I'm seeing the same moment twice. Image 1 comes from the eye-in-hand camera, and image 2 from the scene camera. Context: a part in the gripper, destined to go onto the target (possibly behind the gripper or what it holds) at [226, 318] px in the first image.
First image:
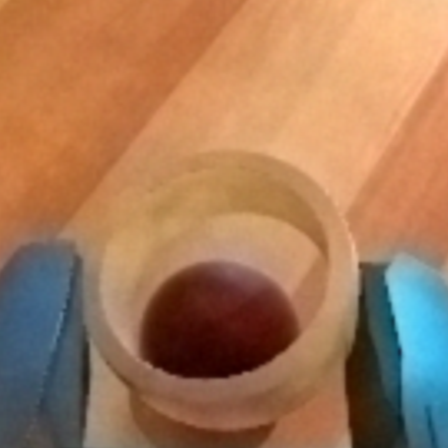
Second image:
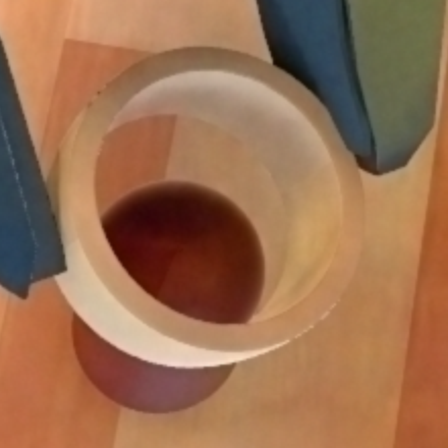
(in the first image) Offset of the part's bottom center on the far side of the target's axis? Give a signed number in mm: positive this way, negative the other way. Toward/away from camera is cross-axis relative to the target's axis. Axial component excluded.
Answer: -1
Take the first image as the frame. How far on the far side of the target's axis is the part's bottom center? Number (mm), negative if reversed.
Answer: -1
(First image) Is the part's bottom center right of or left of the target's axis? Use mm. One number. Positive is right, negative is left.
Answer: 0
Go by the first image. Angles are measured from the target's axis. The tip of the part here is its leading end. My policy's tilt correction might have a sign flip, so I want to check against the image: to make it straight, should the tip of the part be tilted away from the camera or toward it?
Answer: The tip should be tilted away from the camera.
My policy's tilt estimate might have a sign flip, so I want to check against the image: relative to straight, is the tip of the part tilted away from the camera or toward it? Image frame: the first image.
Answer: The tip is tilted toward the camera.
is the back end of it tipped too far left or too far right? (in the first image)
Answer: left
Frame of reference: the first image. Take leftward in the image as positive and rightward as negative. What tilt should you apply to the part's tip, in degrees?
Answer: 17°
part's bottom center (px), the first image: (232, 306)
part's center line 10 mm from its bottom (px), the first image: (219, 282)
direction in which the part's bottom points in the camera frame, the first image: [0.18, 0.58, 0.79]
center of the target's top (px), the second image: (178, 247)
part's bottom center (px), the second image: (179, 226)
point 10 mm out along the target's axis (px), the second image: (183, 229)
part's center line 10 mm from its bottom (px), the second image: (206, 206)
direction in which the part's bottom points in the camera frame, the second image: [-0.22, 0.19, 0.96]
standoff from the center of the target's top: 10 mm
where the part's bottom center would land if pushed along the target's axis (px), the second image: (175, 243)
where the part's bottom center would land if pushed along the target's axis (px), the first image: (228, 322)
